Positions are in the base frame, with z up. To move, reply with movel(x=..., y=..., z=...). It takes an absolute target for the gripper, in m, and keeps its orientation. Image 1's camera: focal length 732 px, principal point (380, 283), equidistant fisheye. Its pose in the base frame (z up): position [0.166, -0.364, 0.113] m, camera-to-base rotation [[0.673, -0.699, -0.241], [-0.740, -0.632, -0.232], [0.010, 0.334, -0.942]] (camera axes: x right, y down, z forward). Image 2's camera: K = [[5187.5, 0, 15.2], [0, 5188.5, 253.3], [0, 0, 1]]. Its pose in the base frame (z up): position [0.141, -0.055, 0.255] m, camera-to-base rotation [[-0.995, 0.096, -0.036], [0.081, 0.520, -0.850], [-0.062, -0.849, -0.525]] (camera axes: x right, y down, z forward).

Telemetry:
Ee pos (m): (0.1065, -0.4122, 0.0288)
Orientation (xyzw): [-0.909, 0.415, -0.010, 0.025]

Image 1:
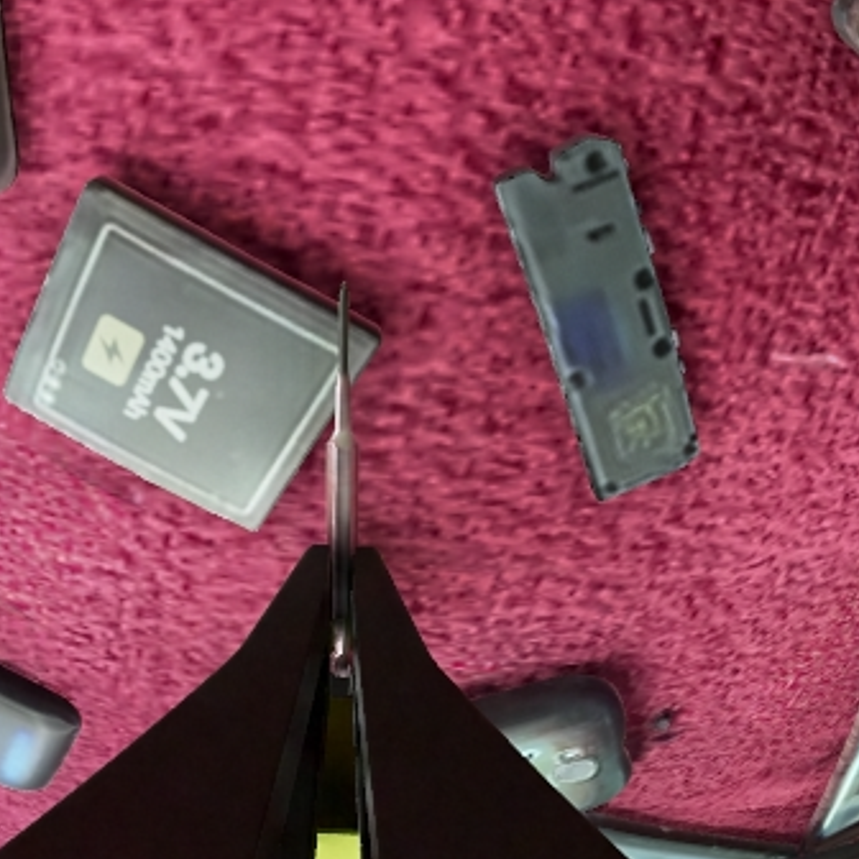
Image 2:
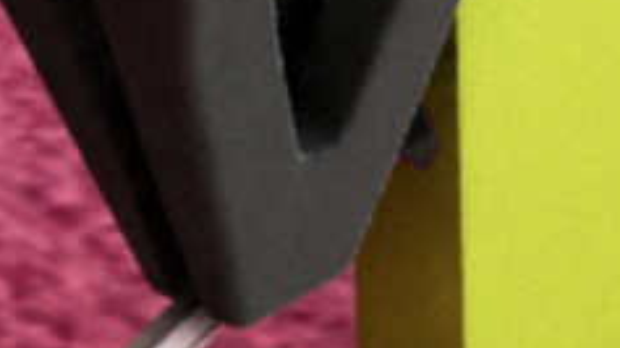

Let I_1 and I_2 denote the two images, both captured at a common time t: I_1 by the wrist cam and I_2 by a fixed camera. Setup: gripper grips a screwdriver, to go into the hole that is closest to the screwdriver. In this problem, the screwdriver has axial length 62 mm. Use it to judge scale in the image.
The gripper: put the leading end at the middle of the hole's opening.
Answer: movel(x=0.1038, y=-0.4141, z=0.0286)
